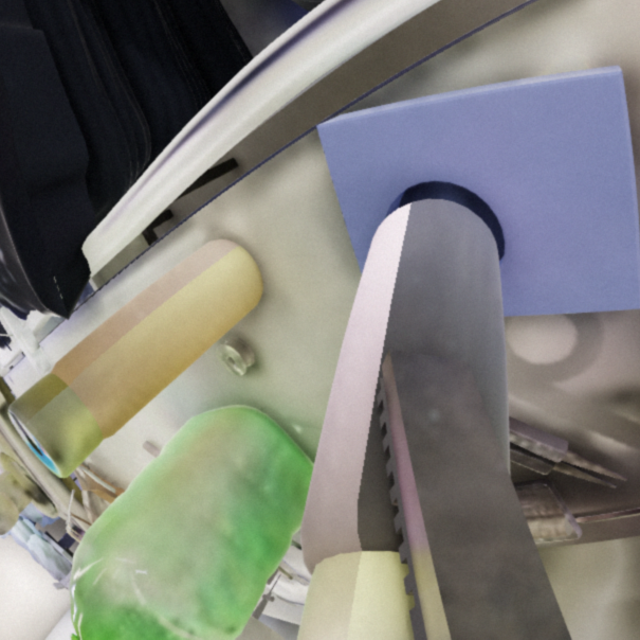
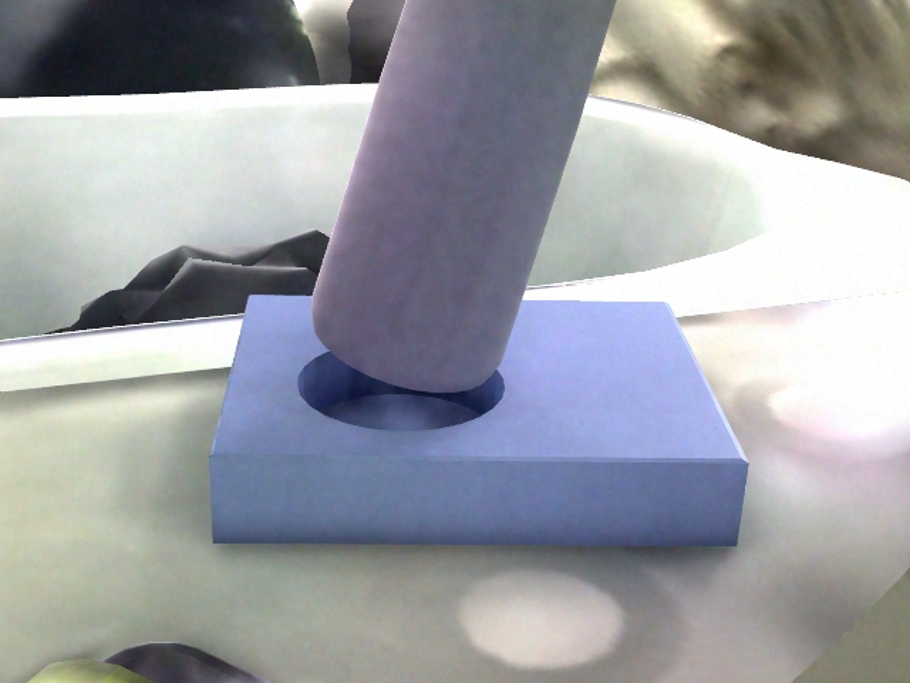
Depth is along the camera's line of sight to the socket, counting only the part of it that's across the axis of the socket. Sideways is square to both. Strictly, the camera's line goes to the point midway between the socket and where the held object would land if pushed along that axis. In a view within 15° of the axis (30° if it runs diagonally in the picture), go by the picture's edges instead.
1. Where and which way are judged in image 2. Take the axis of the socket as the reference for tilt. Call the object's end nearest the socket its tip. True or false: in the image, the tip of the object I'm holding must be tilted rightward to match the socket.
True
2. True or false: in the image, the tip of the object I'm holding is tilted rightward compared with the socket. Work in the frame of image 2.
False
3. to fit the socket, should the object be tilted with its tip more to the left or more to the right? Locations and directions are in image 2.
right
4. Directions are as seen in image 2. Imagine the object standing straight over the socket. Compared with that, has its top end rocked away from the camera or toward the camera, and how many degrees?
Toward the camera, 3 degrees.
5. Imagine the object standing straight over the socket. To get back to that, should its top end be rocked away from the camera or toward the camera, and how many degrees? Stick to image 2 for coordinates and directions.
Away from the camera, 3 degrees.
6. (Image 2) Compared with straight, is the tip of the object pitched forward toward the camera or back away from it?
The tip is pitched back away from the camera.
